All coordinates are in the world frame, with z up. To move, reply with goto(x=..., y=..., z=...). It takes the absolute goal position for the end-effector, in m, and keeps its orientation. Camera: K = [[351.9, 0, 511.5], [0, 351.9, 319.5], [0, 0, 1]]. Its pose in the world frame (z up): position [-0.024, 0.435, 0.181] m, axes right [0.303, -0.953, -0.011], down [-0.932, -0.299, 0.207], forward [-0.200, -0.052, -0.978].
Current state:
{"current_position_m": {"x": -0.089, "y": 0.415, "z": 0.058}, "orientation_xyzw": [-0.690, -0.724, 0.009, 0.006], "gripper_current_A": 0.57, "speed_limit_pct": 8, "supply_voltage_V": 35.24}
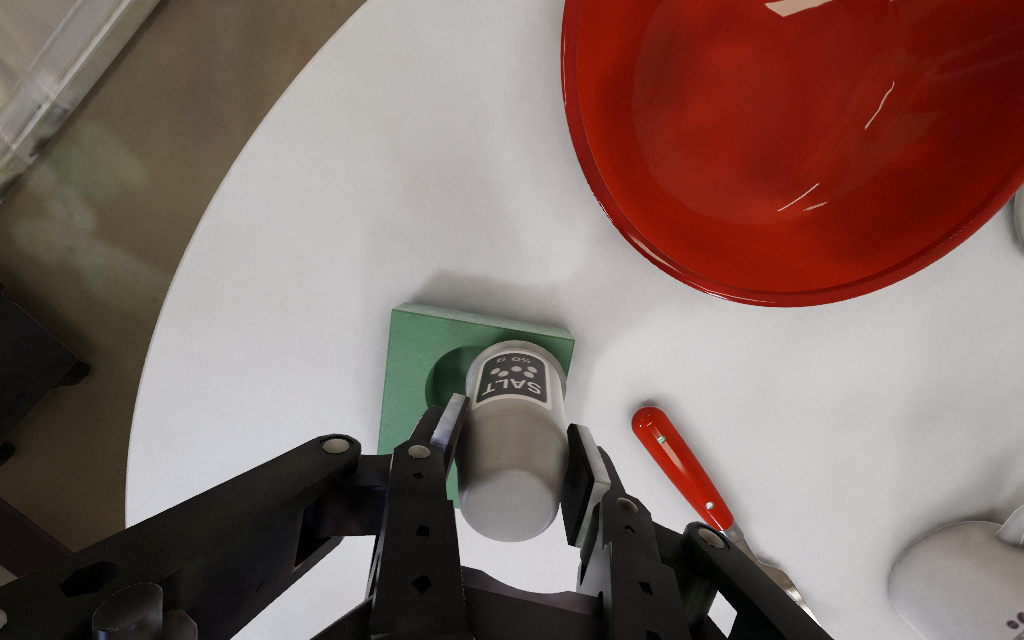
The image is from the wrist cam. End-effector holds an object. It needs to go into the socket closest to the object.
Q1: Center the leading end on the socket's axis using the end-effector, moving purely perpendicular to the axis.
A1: goto(x=-0.101, y=0.432, z=0.058)
